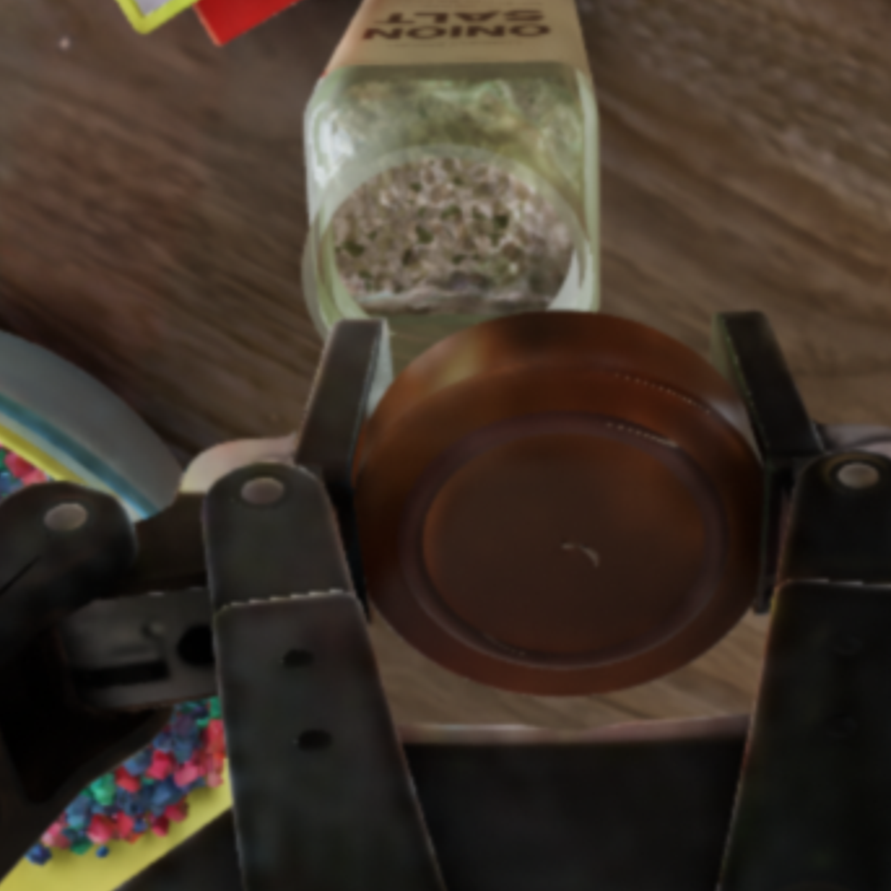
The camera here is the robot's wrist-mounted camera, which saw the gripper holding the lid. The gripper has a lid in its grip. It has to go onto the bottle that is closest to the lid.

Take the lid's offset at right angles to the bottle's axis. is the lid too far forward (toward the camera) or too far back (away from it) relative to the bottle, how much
too far back, 10 mm
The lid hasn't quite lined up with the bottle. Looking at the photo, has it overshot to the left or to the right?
It has overshot to the right.
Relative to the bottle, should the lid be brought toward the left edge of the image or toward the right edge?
It should be brought toward the left edge.
